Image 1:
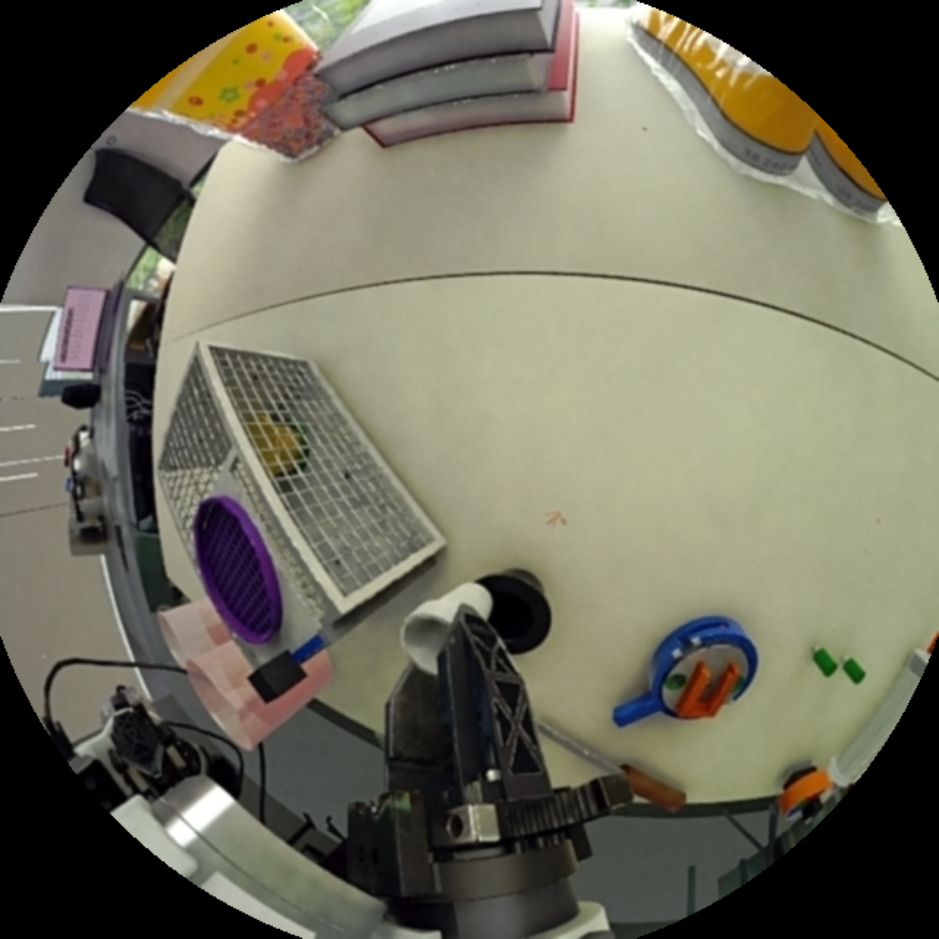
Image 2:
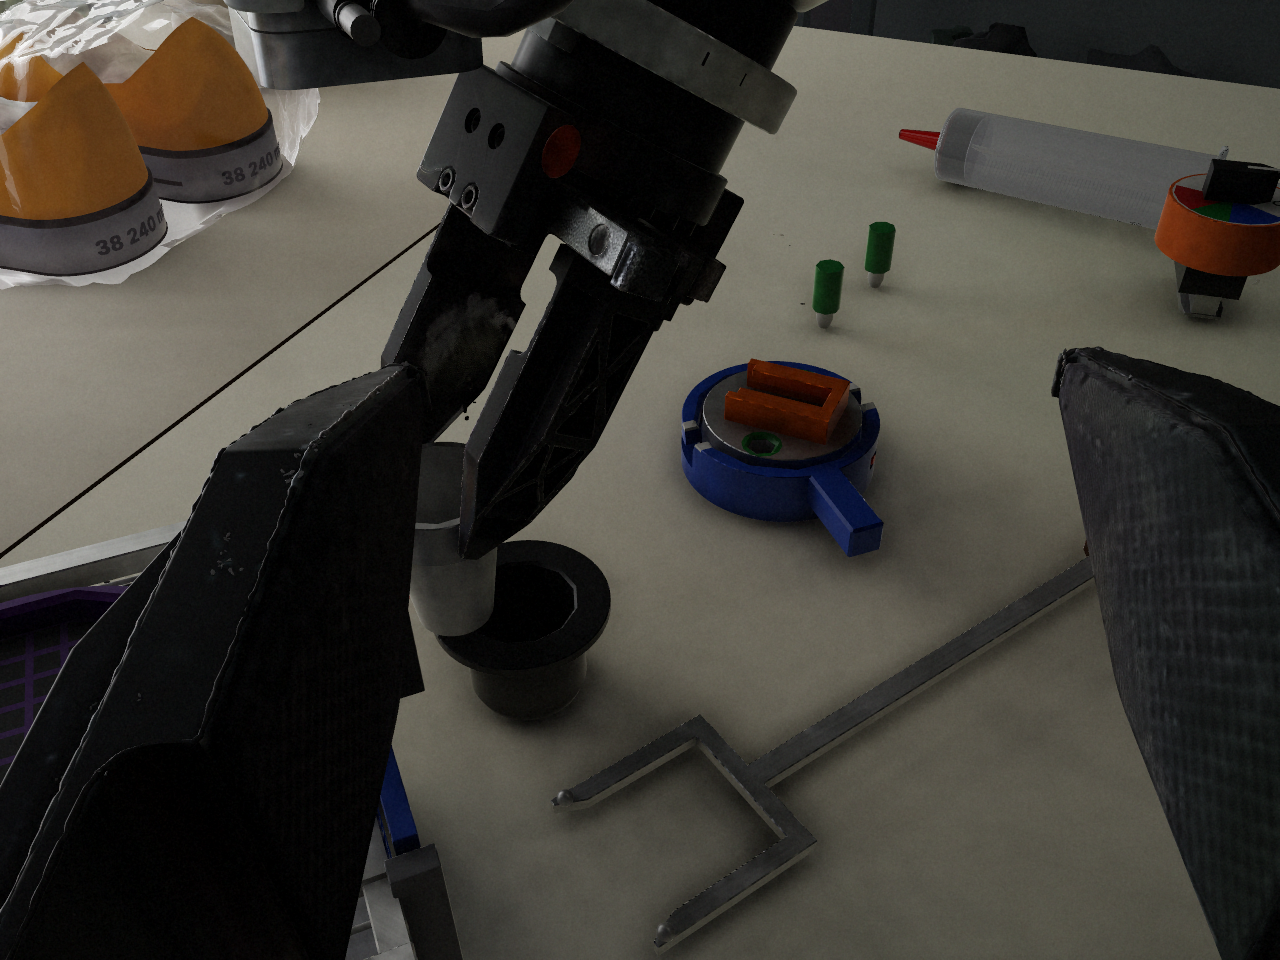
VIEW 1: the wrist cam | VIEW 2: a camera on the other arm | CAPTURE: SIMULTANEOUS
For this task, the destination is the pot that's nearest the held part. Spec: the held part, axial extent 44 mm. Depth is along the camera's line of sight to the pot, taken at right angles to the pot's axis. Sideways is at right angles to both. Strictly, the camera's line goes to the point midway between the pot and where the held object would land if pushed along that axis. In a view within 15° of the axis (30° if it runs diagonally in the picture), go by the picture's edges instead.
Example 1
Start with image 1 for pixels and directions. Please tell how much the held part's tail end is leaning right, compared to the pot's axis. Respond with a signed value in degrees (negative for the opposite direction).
-0.1
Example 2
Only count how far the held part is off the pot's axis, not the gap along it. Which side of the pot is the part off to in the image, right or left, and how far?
Left, 18.2 mm
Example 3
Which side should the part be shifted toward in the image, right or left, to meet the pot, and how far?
Right, 18.2 mm
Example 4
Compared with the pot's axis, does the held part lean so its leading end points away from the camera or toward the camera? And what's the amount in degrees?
toward, 1.1°
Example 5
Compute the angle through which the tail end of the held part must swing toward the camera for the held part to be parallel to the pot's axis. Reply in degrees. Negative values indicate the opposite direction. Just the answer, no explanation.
1.1
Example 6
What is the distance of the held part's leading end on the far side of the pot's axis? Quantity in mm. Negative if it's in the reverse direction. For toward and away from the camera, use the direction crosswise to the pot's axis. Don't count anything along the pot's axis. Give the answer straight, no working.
-3.8
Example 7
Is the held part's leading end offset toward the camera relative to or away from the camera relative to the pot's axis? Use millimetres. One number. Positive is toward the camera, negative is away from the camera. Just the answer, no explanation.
3.8
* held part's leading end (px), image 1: [473, 600]
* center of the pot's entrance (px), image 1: [504, 617]
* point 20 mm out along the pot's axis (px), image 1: [492, 637]
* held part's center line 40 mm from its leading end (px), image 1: [439, 642]
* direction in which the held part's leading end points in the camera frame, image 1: [0.36, -0.12, 0.92]
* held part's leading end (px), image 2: [456, 608]
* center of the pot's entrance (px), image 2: [520, 600]
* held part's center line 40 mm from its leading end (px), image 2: [437, 495]
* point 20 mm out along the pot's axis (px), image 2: [514, 547]
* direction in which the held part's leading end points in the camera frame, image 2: [0.00, 0.76, 0.65]
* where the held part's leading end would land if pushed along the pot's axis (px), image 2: [459, 626]
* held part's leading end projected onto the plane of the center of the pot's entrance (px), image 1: [478, 594]
